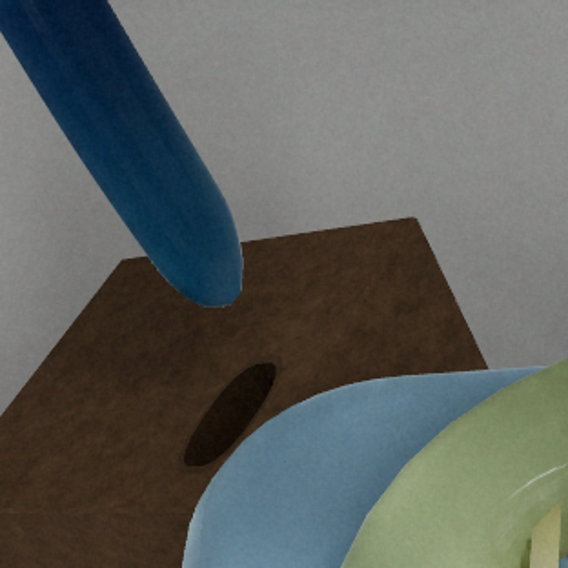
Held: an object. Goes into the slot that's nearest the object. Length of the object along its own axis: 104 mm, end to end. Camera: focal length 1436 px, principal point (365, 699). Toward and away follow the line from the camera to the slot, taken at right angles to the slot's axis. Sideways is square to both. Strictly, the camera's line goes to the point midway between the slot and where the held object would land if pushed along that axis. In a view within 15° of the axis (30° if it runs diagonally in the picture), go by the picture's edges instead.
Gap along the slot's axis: 11.1 mm
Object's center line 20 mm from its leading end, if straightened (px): (125, 121)

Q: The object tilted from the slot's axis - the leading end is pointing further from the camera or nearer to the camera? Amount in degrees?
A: 0°

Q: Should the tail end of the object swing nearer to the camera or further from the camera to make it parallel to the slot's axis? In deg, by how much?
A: 0°

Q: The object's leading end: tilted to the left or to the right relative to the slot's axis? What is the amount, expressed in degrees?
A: 0°
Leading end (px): (231, 296)
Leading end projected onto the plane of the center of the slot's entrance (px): (281, 380)
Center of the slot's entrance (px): (230, 413)
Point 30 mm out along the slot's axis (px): (72, 170)
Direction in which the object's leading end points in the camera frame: [0.43, 0.61, 0.66]
